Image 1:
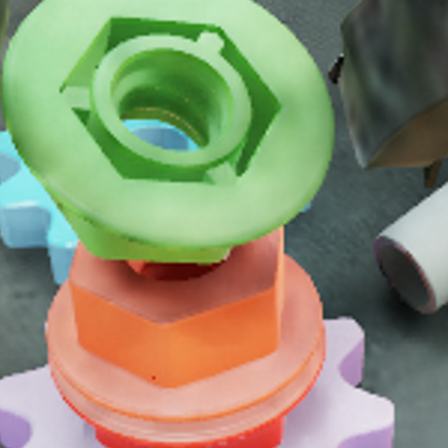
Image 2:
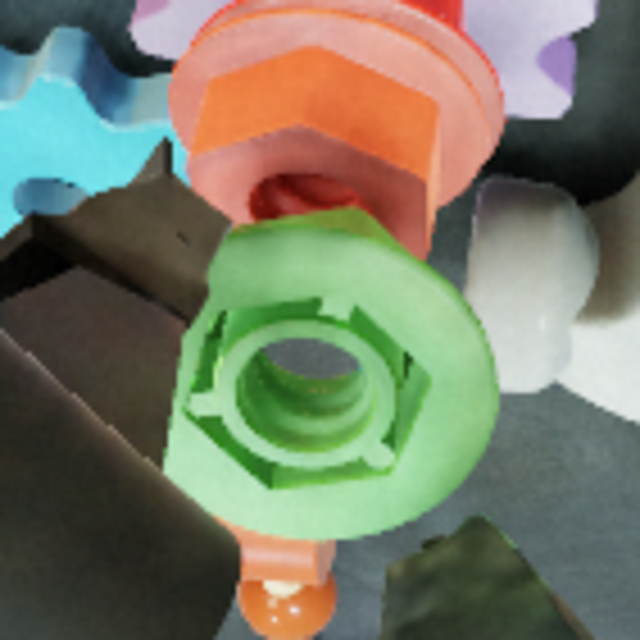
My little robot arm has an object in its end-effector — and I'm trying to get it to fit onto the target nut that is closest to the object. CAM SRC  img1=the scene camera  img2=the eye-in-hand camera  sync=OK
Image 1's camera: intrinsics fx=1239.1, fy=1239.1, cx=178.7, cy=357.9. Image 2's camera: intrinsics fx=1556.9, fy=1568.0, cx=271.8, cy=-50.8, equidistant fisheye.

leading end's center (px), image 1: [149, 167]
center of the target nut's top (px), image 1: [177, 243]
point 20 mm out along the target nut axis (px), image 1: [165, 99]
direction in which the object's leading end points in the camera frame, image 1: [-0.21, 0.44, 0.87]
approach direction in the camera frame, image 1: [0.07, 0.71, 0.70]
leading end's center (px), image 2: [317, 323]
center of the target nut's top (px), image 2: [307, 213]
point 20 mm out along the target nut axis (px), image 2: [273, 382]
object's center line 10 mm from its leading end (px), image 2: [307, 382]
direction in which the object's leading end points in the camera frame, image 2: [0.11, -0.33, 0.94]
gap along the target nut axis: 12.6 mm
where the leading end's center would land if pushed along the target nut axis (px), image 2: [336, 219]
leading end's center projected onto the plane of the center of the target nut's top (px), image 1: [159, 255]

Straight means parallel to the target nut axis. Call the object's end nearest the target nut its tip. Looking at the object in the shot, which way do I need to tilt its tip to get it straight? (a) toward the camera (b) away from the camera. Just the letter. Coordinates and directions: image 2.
a

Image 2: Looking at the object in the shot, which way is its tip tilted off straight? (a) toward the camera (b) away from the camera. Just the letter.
b

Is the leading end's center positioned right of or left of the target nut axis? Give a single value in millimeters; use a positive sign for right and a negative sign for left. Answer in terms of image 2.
3.0
